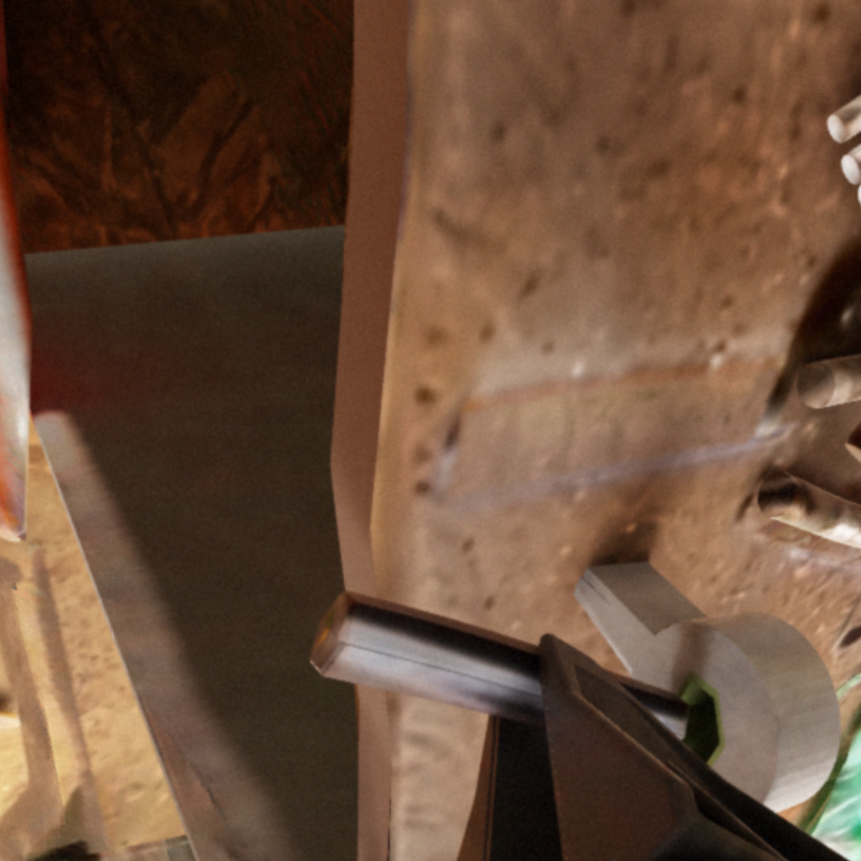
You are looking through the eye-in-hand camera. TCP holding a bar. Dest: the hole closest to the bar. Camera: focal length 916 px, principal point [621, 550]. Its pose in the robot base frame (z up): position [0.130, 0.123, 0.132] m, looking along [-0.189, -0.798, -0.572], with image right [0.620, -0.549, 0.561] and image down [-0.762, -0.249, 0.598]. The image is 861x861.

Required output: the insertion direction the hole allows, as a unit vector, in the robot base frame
[0.38, -0.92, 0.00]
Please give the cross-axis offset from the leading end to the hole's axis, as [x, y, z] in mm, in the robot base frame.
[3.0, 1.3, 3.8]
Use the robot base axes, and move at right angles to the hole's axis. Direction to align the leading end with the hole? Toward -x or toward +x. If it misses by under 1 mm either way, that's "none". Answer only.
+x
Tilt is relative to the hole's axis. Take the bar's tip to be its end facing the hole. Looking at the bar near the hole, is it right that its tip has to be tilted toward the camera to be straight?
Yes
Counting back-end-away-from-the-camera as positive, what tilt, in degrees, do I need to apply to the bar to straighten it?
10 degrees
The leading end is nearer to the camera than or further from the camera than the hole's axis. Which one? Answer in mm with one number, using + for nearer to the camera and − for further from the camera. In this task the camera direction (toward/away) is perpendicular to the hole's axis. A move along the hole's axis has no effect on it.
-4.9
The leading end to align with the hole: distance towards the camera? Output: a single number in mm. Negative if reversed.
4.9
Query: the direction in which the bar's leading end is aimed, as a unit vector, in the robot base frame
[0.06, -0.98, 0.18]
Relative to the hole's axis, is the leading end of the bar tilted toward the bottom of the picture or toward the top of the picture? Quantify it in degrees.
down, 19°
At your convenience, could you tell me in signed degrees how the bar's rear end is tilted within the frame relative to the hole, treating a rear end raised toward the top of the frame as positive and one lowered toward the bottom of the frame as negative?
+19°
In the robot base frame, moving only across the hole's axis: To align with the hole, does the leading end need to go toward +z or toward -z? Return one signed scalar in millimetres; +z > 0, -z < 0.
3.8
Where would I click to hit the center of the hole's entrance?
[696, 725]
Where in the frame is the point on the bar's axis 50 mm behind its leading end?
[507, 680]
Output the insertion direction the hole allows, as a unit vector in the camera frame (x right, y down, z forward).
[0.74, -0.06, 0.66]
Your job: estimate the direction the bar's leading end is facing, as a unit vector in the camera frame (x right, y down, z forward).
[0.68, 0.30, 0.67]
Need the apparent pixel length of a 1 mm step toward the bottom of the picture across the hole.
4.5
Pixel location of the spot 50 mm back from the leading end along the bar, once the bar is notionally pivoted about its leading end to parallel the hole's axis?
[489, 775]
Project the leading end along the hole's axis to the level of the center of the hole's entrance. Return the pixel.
[680, 724]
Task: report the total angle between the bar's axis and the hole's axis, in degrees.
21°
